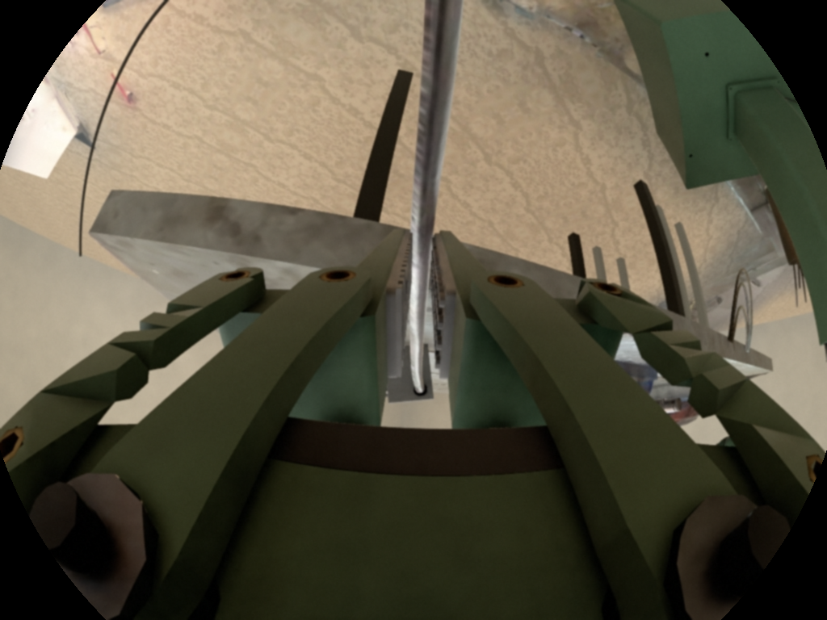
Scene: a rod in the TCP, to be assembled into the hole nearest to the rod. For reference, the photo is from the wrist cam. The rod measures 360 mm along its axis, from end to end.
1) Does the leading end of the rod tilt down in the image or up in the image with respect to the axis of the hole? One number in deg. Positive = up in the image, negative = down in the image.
-11
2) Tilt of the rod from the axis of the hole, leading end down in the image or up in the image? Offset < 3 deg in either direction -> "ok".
down
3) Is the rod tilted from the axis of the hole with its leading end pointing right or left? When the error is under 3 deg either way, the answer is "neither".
neither
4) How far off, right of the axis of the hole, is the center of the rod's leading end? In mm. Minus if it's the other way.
-0.6
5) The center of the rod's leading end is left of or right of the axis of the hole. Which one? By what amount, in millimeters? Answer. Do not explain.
left, 0.6 mm
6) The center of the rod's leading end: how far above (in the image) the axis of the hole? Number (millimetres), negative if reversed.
0.8
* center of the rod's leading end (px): (419, 388)
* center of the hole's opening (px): (420, 389)
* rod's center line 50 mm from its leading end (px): (420, 374)
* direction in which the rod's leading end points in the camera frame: [0.01, 0.50, 0.86]
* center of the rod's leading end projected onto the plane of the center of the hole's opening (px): (419, 388)
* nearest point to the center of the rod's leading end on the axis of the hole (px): (420, 389)
